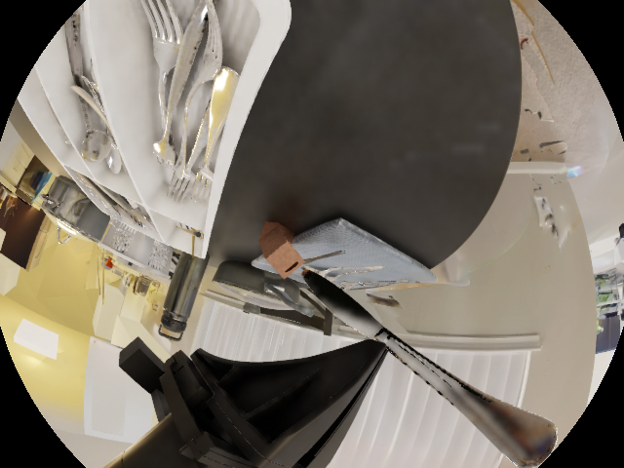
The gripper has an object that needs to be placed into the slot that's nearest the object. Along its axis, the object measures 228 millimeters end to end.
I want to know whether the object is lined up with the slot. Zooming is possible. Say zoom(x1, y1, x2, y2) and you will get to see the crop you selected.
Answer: zoom(250, 230, 350, 330)
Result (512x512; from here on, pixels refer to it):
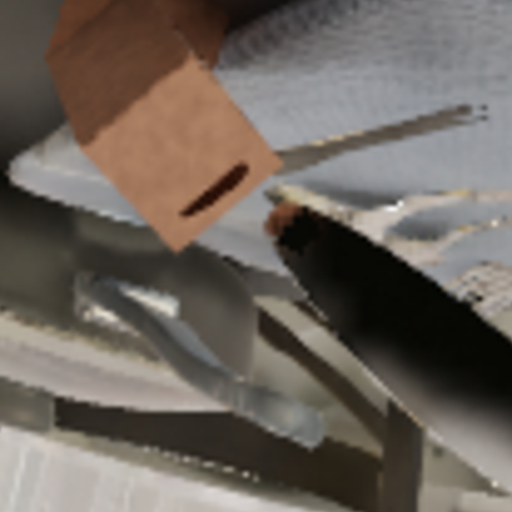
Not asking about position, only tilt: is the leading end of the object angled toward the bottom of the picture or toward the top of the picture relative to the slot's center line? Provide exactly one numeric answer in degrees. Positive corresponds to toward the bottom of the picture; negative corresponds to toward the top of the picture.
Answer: 4
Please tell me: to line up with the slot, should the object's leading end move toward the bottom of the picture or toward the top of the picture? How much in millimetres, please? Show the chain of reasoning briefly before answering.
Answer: Leading end at x=273, y=210, slot at x=215, y=193
Gap along the axis ≈ 30.1 mm
Pushed straight in, it lands at x=230, y=150
Its miss has a component of 40.5 px toward the top of the picture
Scale that way ≈ 4.26 px/mm
Offset = 40.5 / 4.26 = 9.5 mm
=> Down, 9.5 mm
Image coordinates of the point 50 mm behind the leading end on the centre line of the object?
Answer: x=402, y=321
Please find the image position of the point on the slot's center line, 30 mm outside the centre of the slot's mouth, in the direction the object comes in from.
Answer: x=255, y=257
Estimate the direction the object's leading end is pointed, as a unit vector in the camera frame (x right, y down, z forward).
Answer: [-0.43, -0.20, 0.88]
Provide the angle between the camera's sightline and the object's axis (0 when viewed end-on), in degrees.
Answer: 32°
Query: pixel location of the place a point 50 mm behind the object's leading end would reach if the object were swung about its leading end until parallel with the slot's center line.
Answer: x=371, y=348
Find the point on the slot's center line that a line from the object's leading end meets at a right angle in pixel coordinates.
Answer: x=255, y=257
